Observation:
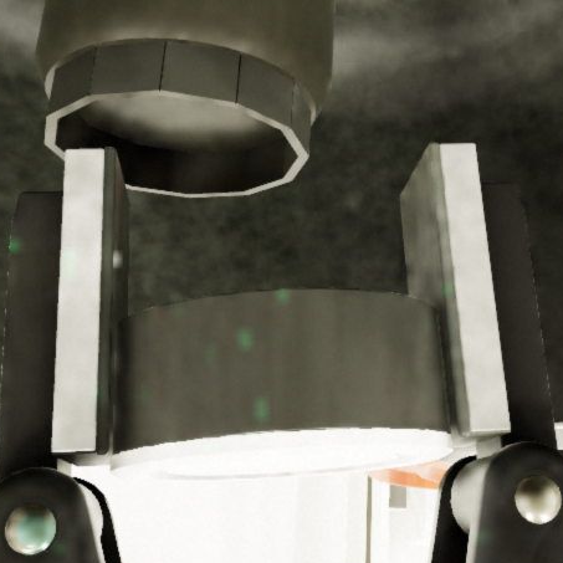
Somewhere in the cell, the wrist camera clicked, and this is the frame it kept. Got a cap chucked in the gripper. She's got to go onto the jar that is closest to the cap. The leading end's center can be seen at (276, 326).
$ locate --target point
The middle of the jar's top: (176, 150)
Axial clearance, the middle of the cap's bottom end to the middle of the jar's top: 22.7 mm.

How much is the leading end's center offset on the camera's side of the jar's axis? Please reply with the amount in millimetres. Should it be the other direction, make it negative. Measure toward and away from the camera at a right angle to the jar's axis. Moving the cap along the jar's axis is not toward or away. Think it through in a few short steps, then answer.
Leading end at (276, 326), jar at (176, 150)
Gap along the axis ≈ 22.7 mm
Pushed straight on, it lands at (287, 162)
Its miss has a component of 2.8 px further from the camera
Scale that way ≈ 2.86 px/mm
Offset = 2.8 / 2.86 = 1.0 mm
Answer: -1.0
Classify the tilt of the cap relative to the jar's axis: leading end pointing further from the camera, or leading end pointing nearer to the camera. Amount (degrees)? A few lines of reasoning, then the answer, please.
If it were straight, the cap would be seen about 77° from end-on
It's seen about 78° from end-on
Its back end leans 78 - 77 = 1° further from the camera, so its leading end points nearer to the camera
Answer: 1 degree nearer
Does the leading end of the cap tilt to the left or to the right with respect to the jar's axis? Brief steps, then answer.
Leading end at (276, 326)
10 mm back along its center line: (280, 407)
If it were straight, that would be at (271, 407)
The difference has a component of 9.2 px to the right
At about 8.1 px/mm, that's 9.2 / 8.1 = 1.1 mm
Its back end leans asin(1.1 / 10) = 6° that way, so its leading end points to the left
Answer: left
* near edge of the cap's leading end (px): (291, 286)
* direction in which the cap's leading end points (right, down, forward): [-0.07, -0.92, 0.40]
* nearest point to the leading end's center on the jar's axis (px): (156, 316)
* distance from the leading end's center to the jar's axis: 15.2 mm
